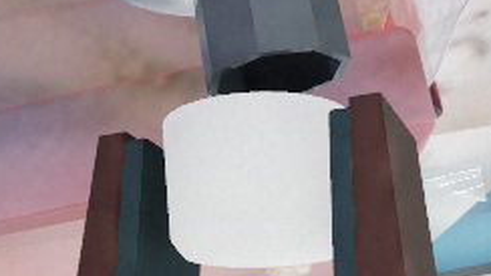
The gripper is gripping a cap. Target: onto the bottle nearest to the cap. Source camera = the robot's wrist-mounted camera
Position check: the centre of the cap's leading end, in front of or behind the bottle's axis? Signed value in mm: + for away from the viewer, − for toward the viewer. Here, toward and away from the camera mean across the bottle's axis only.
-5
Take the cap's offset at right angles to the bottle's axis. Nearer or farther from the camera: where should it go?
farther
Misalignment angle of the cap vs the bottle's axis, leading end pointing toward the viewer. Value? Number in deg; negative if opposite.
-1
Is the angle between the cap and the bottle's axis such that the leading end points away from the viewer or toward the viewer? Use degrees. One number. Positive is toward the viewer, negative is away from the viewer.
-1
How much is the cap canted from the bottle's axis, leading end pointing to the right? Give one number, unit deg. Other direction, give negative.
8
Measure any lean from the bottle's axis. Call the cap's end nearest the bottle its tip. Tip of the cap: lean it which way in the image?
Left
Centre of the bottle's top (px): [278, 77]
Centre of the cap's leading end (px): [258, 124]
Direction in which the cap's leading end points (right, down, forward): [-0.05, -0.92, 0.39]
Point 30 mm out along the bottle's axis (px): [314, 268]
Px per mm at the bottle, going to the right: 6.4
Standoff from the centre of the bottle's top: 8 mm
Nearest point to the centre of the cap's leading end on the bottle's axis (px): [287, 128]
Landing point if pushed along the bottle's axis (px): [248, 71]
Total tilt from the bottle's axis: 8 degrees
